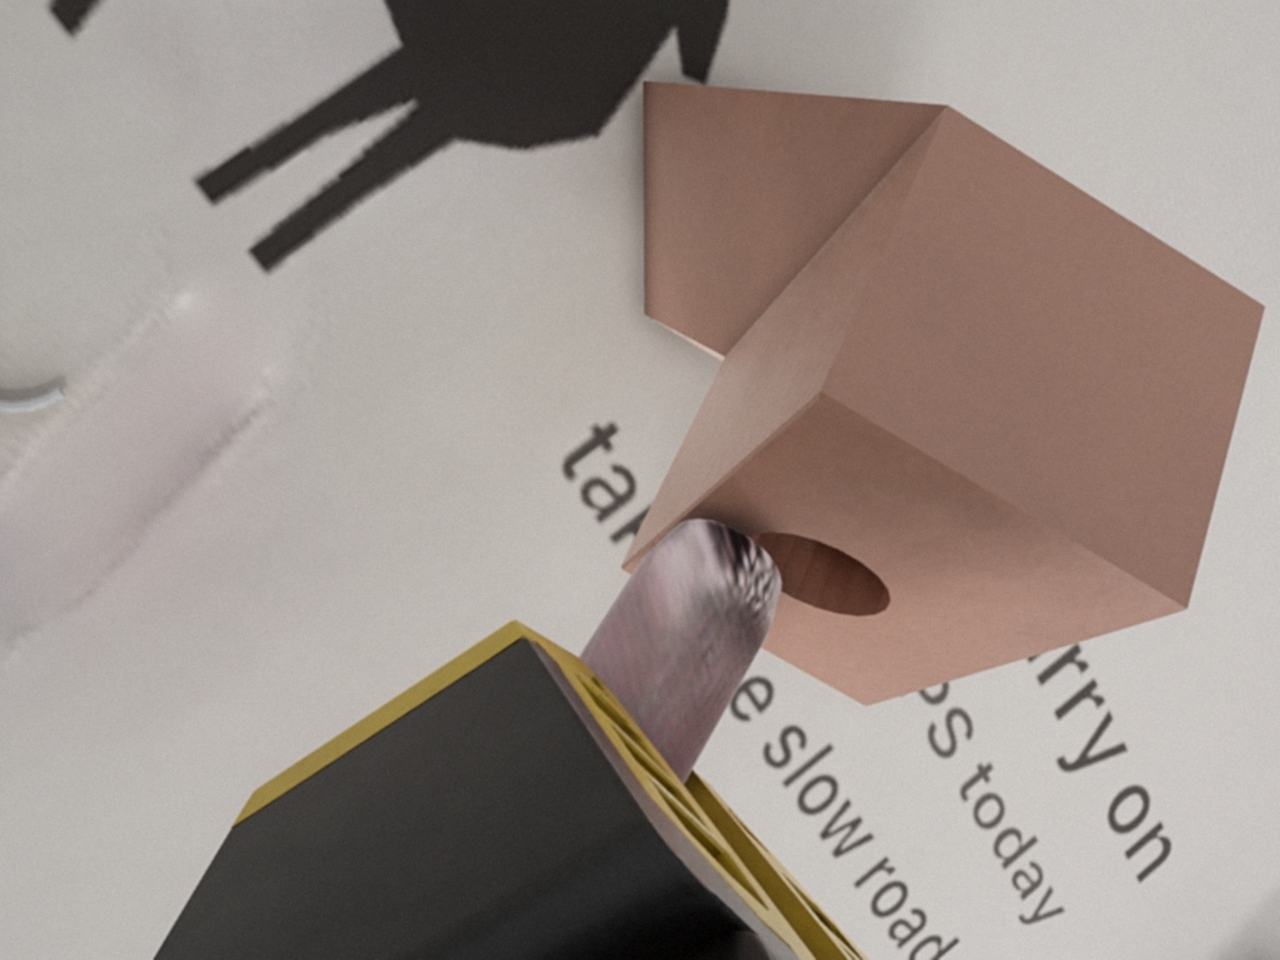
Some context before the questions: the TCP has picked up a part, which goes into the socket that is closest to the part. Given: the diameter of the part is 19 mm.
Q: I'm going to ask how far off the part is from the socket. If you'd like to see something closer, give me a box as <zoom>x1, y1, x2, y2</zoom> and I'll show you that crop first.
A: <zoom>570, 280, 1130, 840</zoom>
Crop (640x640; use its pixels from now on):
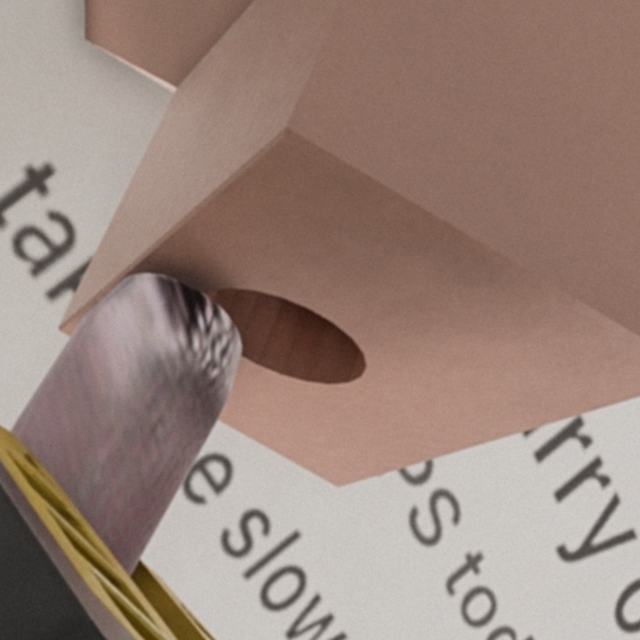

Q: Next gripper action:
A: Swing the part's back end 6 deg right and 5 deg to the far side, pivoting on its leading end. Move the part 11.4 mm right and 1.2 mm to the near side. Then guide it straight in.

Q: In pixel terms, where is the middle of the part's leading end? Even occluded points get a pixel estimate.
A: [186, 308]

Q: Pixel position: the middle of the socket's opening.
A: [280, 337]

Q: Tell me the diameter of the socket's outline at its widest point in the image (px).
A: 180 px

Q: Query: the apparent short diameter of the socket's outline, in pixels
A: 72 px

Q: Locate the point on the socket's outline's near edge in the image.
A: [298, 303]

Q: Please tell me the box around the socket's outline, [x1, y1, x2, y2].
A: [198, 288, 365, 383]

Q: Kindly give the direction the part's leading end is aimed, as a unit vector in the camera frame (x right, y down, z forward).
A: [0.49, -0.73, 0.47]

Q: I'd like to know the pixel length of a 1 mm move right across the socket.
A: 8.7

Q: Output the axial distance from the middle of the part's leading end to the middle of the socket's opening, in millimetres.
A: 0.9 mm

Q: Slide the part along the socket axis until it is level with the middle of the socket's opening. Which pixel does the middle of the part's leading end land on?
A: [189, 302]
